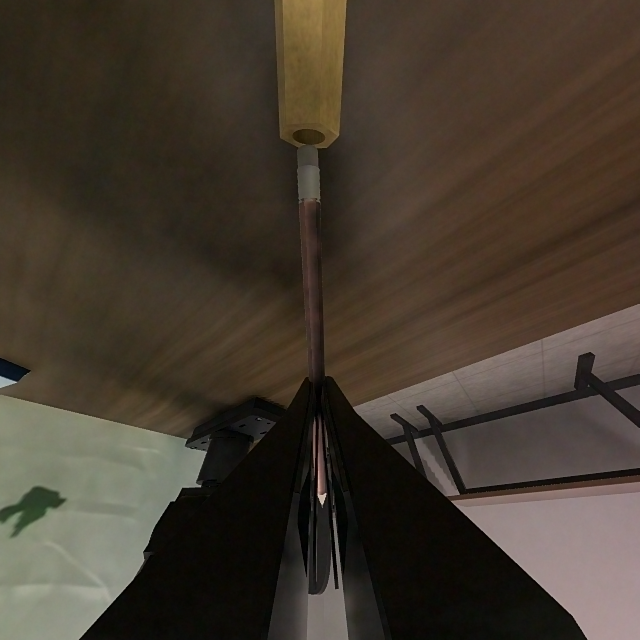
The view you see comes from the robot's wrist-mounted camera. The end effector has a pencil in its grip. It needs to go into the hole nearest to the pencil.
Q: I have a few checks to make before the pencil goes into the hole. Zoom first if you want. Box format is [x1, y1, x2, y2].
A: [200, 70, 400, 270]
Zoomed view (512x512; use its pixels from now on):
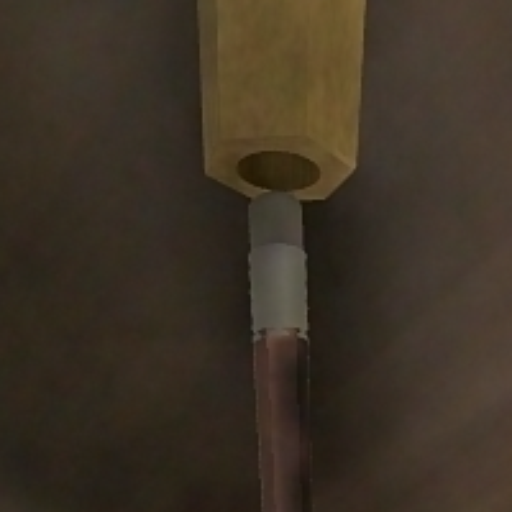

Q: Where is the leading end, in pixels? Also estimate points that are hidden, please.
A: (274, 201)

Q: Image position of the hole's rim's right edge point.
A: (320, 175)

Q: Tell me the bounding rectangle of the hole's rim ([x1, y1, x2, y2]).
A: [236, 150, 321, 191]

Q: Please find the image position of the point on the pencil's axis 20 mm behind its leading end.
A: (282, 375)

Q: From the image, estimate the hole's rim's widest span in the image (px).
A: 85

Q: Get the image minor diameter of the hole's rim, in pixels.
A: 40

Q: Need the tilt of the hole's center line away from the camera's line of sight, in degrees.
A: 70

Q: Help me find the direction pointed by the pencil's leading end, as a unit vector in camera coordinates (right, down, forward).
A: [-0.03, -0.95, -0.31]

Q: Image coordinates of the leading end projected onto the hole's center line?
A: (278, 211)

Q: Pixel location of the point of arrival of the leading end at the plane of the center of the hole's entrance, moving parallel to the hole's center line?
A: (275, 160)

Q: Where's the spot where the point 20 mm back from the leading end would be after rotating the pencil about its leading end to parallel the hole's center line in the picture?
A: (274, 376)

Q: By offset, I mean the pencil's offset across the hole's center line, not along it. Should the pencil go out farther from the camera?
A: Yes

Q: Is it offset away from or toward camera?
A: Toward

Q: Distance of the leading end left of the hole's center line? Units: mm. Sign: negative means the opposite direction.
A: 0

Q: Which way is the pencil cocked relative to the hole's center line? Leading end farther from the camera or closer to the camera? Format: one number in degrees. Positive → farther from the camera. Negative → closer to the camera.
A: 5

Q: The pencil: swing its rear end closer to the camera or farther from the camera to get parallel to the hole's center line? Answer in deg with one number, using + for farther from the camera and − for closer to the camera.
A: 5

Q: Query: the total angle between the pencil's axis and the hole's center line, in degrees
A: 6
